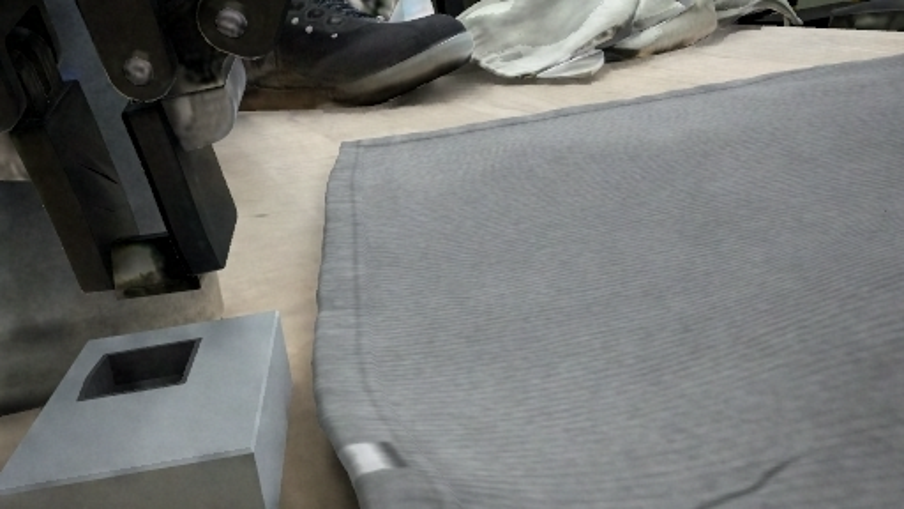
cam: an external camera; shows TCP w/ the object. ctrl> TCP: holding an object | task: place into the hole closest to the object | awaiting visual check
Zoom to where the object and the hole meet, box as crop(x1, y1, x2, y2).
crop(0, 180, 320, 500)
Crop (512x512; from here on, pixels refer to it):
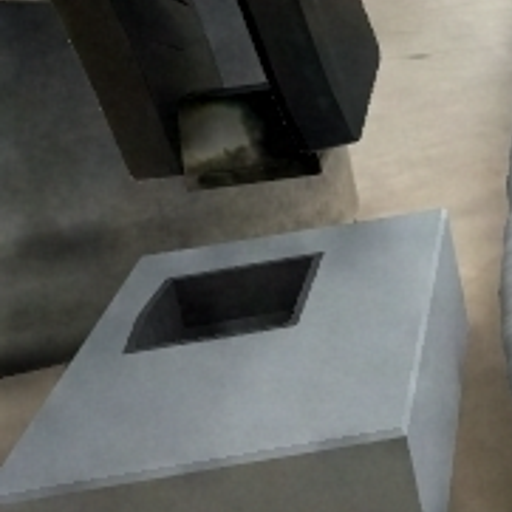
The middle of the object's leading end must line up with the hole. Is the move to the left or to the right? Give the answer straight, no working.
Left
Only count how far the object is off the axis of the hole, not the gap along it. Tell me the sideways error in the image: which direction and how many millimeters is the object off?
Right, 9 mm
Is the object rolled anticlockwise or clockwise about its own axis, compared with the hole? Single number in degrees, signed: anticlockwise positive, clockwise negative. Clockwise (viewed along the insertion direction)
-2
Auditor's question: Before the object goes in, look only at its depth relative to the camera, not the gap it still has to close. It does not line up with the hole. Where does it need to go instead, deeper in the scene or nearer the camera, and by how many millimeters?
Nearer the camera, 13 mm
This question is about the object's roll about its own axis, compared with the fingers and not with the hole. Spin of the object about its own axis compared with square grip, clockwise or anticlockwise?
Anticlockwise
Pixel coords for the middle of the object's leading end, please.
[267, 159]
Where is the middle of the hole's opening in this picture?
[225, 300]
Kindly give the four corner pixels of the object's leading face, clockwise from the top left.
[217, 145], [347, 128], [321, 175], [179, 194]
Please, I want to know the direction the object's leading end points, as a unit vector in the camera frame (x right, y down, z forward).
[0.12, 0.95, 0.28]
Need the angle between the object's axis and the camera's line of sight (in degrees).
75°
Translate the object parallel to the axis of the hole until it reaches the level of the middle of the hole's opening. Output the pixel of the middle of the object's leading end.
[287, 251]
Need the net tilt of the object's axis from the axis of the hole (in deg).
1°
